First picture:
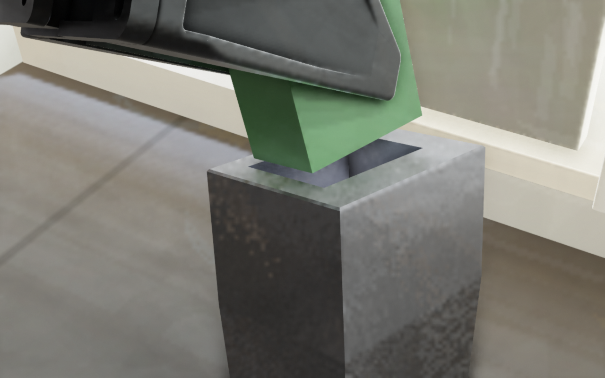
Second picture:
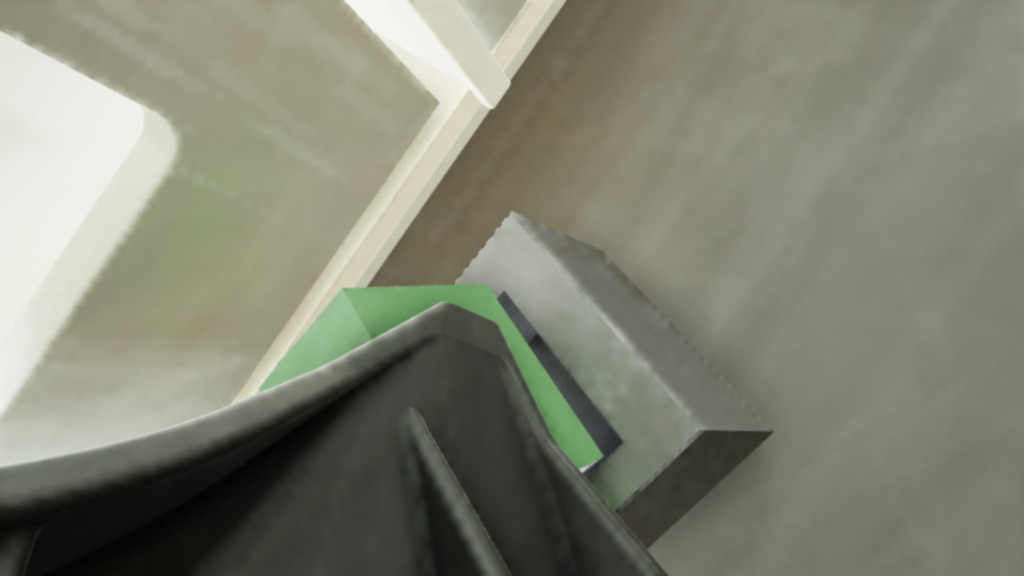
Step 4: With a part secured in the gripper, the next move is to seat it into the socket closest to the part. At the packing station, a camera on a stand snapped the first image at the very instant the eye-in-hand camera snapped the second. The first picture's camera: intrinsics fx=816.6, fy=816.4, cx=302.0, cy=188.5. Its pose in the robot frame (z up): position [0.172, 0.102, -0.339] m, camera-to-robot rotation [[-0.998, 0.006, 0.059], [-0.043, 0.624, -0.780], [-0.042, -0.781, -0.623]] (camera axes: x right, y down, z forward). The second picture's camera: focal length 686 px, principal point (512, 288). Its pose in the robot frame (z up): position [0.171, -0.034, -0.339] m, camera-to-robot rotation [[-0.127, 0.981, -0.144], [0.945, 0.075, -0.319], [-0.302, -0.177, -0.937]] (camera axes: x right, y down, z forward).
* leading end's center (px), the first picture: (337, 136)
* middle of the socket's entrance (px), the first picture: (337, 157)
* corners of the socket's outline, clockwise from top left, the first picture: (247, 166), (347, 132), (423, 148), (324, 187)
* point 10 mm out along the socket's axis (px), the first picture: (335, 121)
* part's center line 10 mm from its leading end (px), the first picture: (329, 101)
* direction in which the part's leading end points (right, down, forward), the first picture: [0.24, 0.90, 0.38]
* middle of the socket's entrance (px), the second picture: (514, 408)
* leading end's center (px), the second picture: (497, 405)
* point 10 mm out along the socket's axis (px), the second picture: (482, 406)
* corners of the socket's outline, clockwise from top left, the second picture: (504, 290), (623, 441), (526, 539), (427, 382)
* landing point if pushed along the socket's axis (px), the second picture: (515, 406)
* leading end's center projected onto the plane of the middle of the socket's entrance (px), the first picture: (338, 157)

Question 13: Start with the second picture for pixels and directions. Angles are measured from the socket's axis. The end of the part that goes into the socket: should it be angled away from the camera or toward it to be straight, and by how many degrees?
Toward the camera, 3°

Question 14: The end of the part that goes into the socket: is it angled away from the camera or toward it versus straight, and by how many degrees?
Away from the camera, 3°

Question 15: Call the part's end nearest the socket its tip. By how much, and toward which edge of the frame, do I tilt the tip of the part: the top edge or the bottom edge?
11° toward the bottom edge

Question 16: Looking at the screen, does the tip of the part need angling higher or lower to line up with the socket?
Lower

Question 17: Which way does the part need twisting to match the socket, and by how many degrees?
Counterclockwise, 8°

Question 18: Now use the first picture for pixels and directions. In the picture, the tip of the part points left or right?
right

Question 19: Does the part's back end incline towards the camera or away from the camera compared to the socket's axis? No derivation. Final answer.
towards
